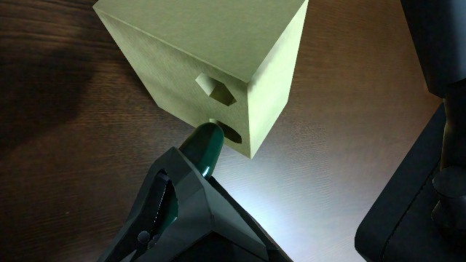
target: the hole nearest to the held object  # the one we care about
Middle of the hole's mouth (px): (225, 131)
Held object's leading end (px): (215, 125)
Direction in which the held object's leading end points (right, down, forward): [0.44, -0.82, 0.37]
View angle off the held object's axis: 69°
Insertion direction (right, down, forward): [0.53, -0.79, 0.30]
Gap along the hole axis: 3 mm
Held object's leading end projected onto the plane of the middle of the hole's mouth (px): (218, 121)
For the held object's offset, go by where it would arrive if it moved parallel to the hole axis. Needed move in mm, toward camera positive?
-8 mm
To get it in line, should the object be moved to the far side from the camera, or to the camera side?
To the far side from the camera, 8 mm.
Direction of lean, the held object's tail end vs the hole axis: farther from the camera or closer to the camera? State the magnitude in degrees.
Closer, 5°
